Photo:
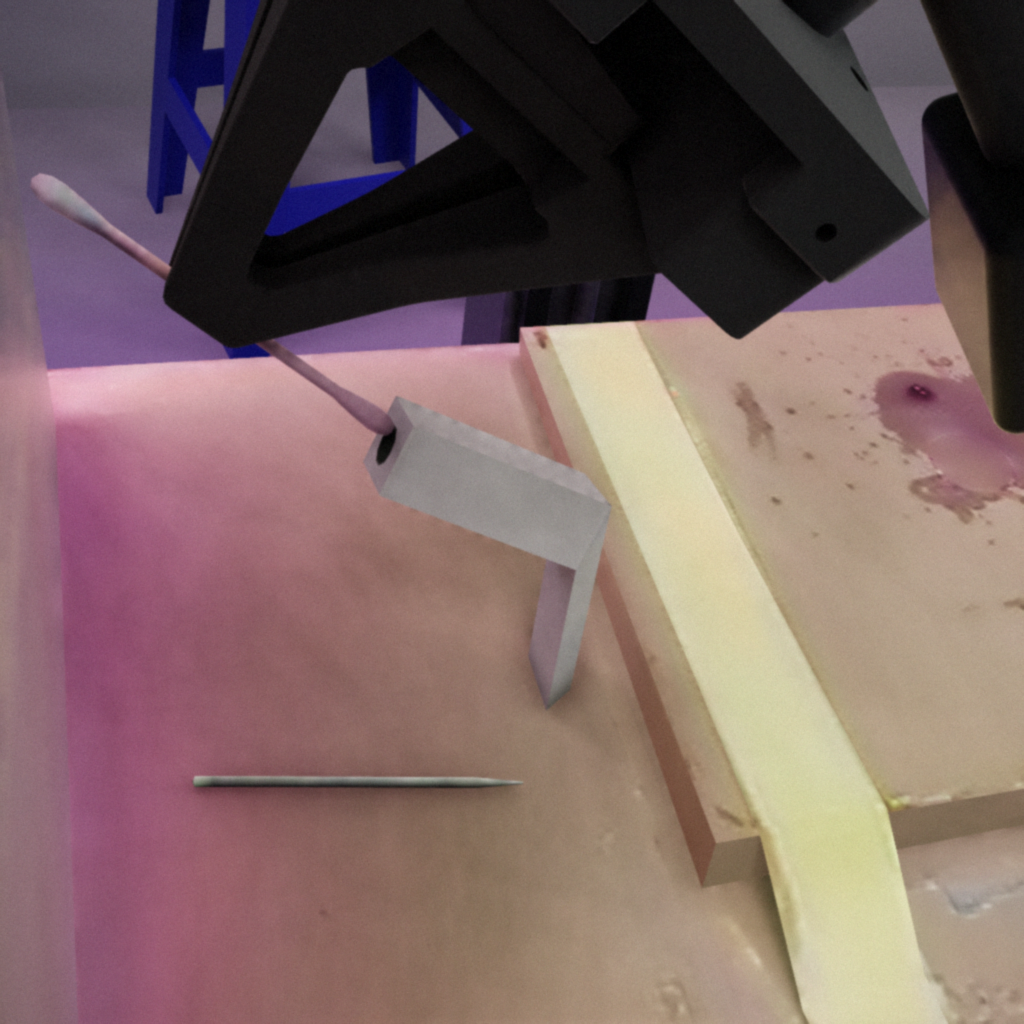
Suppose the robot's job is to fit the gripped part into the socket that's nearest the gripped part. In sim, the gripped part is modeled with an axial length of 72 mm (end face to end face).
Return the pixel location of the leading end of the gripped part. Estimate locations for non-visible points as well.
(391, 431)

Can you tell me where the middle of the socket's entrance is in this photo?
(386, 444)

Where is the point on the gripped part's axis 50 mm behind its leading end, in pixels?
(158, 265)

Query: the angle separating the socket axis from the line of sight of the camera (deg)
71°

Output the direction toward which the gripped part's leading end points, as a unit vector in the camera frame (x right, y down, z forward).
[0.68, 0.48, 0.55]

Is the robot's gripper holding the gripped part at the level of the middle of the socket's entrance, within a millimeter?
yes

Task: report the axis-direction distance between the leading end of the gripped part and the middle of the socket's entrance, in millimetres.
1 mm

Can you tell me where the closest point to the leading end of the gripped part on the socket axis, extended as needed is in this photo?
(383, 443)

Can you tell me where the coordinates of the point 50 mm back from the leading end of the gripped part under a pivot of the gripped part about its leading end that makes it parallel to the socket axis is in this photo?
(116, 320)

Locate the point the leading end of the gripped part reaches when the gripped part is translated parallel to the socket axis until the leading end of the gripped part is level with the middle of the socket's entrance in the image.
(394, 432)

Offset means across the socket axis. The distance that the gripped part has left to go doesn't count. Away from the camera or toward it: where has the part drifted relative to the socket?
Toward it

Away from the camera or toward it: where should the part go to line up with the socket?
Away from it

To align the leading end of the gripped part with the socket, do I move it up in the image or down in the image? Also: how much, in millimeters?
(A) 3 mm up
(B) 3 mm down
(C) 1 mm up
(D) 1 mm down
B

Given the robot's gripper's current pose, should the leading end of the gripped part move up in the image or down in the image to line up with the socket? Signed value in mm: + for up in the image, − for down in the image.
-3

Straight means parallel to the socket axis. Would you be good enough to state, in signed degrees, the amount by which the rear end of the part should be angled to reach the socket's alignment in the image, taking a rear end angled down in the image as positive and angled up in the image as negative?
+12°

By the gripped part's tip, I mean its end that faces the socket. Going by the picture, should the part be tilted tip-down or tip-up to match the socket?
tip-up

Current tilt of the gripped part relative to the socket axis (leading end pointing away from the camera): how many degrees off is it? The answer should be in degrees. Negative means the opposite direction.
10

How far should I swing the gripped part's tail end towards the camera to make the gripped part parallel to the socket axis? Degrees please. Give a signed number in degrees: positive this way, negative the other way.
-10
